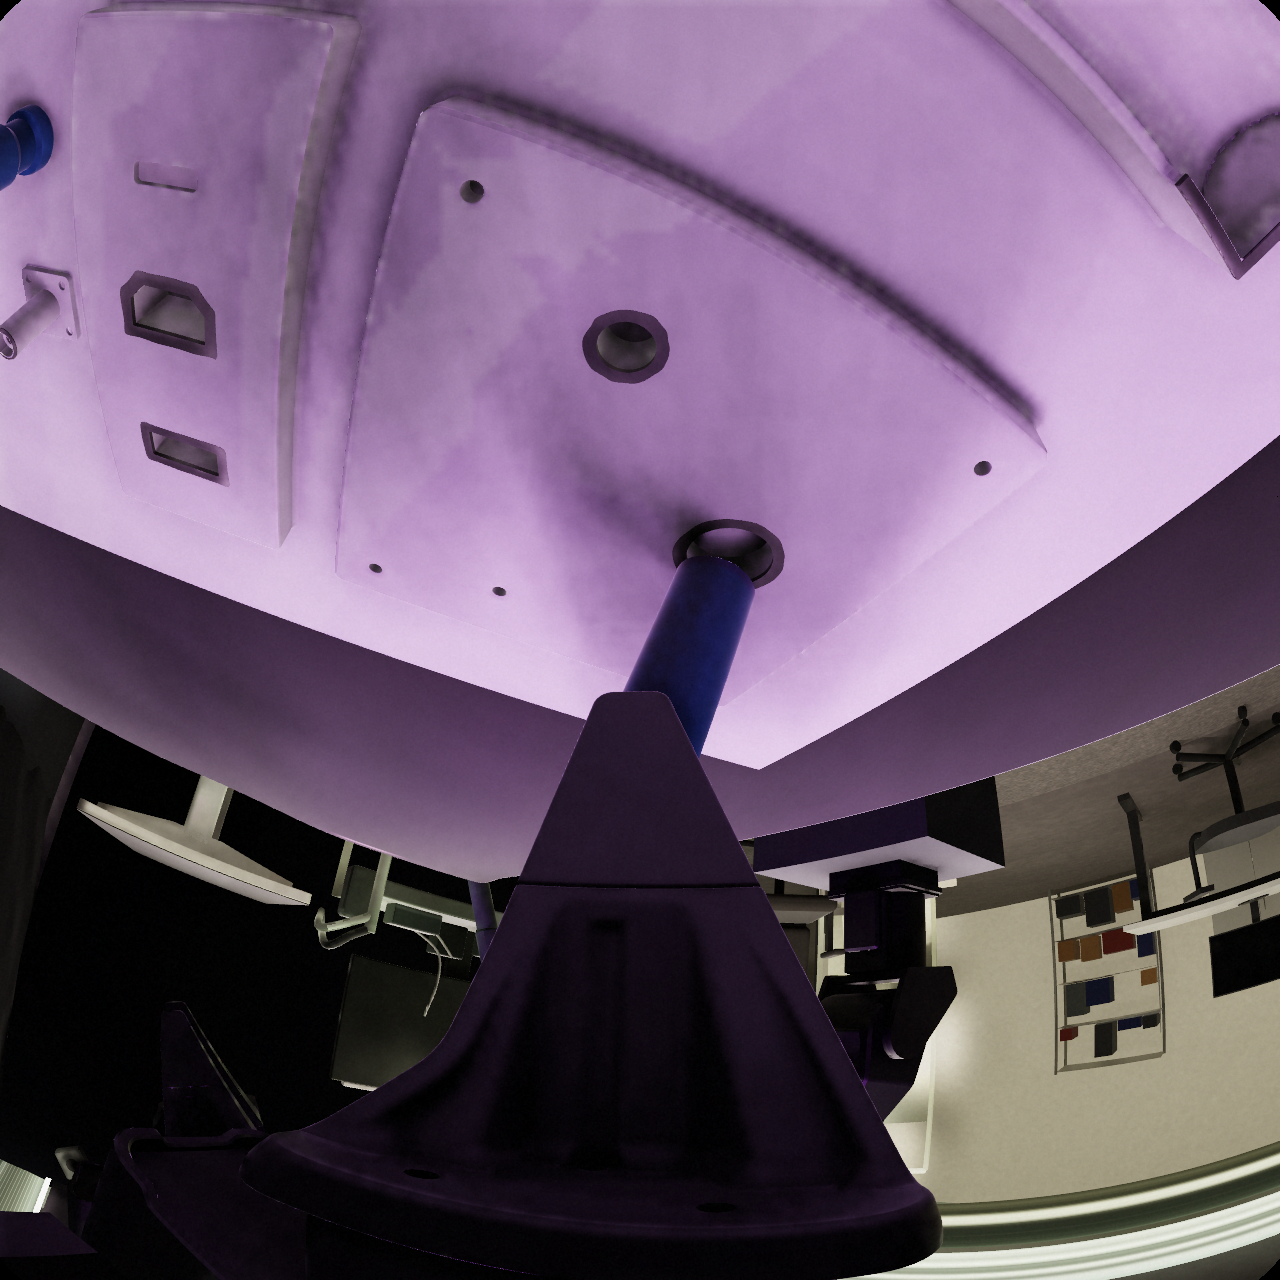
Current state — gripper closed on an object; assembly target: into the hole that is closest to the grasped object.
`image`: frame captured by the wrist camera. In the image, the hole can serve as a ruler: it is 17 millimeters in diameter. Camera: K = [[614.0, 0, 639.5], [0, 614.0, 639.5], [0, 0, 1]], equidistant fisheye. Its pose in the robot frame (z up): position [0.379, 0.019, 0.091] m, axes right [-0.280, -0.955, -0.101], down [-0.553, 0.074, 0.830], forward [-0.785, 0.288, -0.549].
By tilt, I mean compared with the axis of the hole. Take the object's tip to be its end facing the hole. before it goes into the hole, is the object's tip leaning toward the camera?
no
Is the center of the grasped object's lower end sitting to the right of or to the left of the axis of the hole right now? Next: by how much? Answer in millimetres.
left, 2.7 mm
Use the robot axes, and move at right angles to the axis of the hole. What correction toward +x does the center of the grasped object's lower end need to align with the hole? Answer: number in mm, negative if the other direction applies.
2.0
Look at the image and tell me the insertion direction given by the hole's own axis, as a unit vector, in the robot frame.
[0.00, 0.00, -1.00]
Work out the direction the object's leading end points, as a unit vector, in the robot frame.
[-0.08, -0.24, -0.97]
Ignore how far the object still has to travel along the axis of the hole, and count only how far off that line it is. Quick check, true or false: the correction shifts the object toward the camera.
True
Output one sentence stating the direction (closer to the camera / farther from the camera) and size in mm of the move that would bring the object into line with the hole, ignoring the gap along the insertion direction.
Move it 2.5 mm closer to the camera.
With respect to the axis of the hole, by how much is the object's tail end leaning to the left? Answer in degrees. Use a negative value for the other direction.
15
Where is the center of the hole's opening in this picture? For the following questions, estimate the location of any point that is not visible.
[729, 558]
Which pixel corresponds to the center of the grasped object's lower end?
[715, 583]
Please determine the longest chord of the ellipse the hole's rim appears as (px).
87 px
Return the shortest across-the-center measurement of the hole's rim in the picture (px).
57 px
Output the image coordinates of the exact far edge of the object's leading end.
[715, 608]
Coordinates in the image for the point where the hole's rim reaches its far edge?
[728, 586]
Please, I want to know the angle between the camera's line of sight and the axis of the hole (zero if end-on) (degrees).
49°
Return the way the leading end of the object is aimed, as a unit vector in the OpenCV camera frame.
[0.35, -0.78, 0.52]
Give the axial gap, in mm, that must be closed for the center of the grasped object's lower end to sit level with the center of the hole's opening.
4.3 mm
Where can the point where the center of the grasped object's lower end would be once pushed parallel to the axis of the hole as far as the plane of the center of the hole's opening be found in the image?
[716, 566]
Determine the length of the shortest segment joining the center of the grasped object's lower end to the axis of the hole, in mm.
3.7 mm
